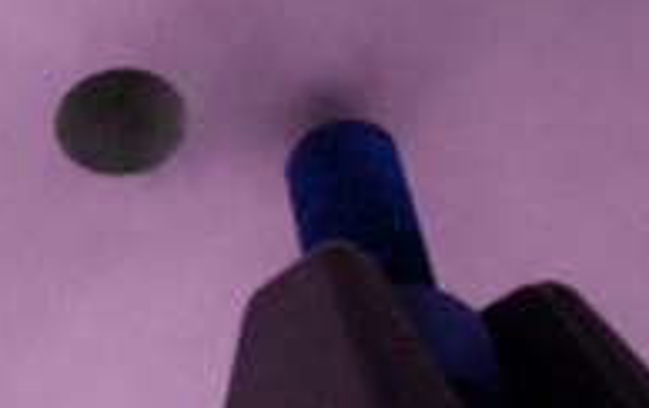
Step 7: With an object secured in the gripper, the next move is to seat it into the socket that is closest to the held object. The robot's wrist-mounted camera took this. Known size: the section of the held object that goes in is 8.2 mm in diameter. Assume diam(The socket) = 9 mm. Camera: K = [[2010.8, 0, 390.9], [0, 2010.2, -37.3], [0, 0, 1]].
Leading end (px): (341, 162)
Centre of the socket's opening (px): (122, 124)
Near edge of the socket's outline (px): (111, 72)
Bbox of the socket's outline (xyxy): [57, 71, 186, 174]
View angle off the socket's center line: 37°
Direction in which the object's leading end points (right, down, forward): [-0.16, -0.53, 0.83]
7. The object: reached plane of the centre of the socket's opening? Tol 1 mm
No
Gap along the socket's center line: 3.5 mm
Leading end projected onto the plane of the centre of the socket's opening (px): (334, 133)
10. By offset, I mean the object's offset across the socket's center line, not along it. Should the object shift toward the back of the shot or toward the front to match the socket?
Toward the front
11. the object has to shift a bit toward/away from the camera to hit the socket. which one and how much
toward, 4.0 mm
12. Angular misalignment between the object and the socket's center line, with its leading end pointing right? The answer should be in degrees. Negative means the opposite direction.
0
